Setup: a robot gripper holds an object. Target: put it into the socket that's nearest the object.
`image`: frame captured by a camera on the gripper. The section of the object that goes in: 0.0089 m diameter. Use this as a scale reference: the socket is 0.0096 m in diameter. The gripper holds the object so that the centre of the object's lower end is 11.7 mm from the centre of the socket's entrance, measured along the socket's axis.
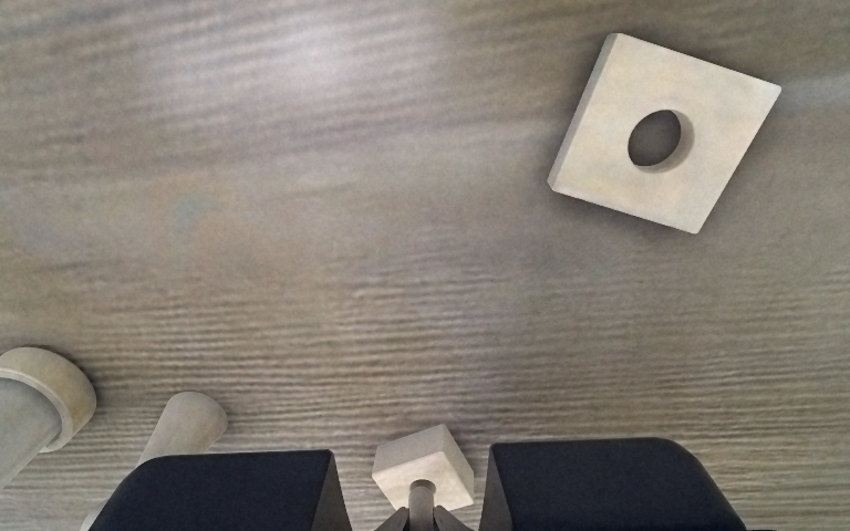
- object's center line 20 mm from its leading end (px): (421, 526)
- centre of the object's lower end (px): (421, 498)

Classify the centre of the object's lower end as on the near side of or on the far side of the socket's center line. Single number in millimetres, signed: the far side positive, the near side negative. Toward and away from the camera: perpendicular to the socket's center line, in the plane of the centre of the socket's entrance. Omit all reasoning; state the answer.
-9.3
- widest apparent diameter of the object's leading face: 26 px
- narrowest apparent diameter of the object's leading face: 25 px
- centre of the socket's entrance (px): (422, 489)

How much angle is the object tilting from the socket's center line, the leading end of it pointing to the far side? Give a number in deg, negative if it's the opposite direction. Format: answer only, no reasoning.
28

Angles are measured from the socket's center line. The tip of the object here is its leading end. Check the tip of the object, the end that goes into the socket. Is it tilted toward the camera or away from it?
Away from it
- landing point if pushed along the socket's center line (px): (423, 471)
